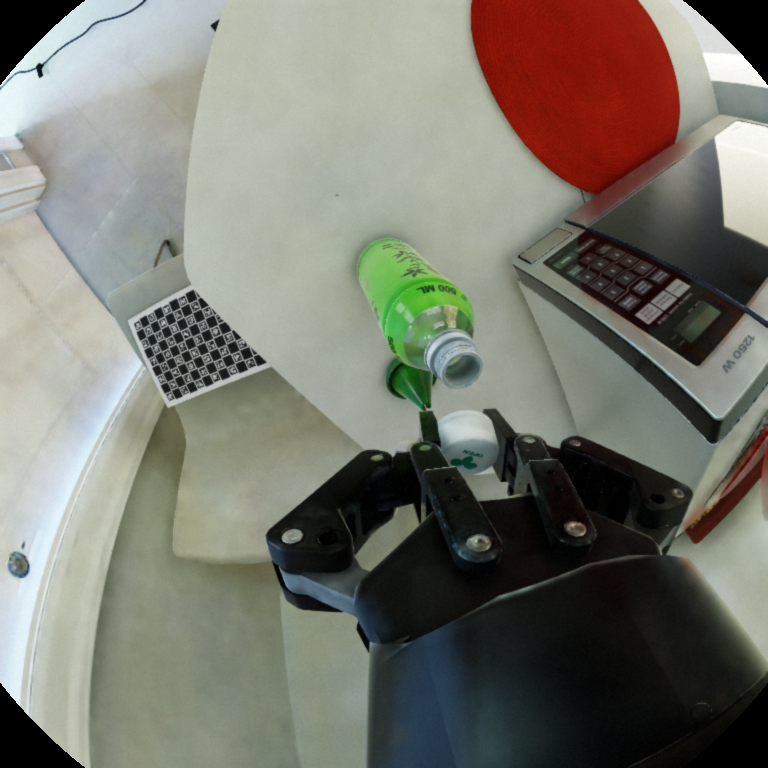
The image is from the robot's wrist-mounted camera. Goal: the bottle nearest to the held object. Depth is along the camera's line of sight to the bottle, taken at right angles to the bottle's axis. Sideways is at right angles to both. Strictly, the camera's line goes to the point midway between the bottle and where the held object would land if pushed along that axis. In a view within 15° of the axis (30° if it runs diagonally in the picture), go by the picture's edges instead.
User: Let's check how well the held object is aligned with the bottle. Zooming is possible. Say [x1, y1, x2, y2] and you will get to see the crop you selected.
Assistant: [360, 310, 520, 470]
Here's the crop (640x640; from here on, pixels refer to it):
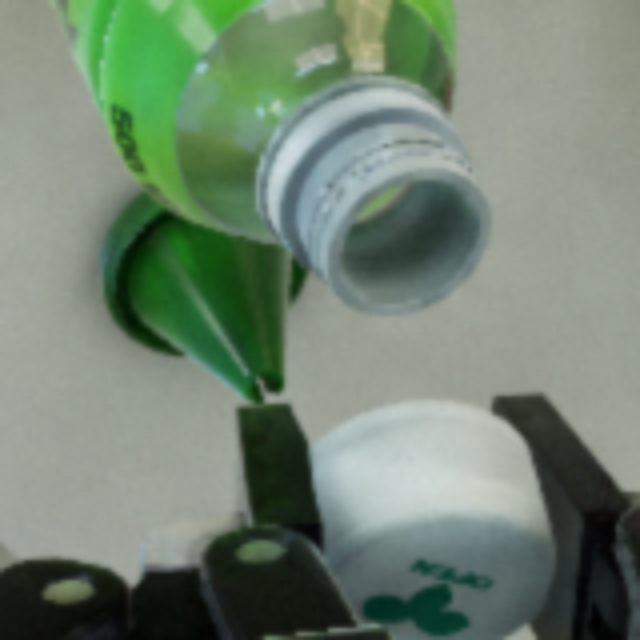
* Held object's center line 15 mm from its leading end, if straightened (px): [458, 573]

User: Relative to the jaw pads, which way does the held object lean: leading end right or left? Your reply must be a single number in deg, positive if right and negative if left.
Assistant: 0
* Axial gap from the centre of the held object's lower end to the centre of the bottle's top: 0.037 m
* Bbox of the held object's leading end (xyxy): [287, 394, 530, 561]
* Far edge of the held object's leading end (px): [452, 549]
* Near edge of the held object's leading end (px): [362, 408]

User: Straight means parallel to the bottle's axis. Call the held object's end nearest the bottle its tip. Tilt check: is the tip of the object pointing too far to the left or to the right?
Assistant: right

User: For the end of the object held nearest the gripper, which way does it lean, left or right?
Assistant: left
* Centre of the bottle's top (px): [411, 245]
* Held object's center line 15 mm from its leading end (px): [429, 582]

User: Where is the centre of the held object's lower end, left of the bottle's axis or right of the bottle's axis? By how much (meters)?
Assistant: Left, 0.016 m

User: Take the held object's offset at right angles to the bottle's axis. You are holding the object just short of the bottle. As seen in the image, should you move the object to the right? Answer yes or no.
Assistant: Yes
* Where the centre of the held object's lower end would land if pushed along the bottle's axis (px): [311, 302]
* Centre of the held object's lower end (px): [410, 483]
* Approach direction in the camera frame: [-0.20, -0.58, 0.79]
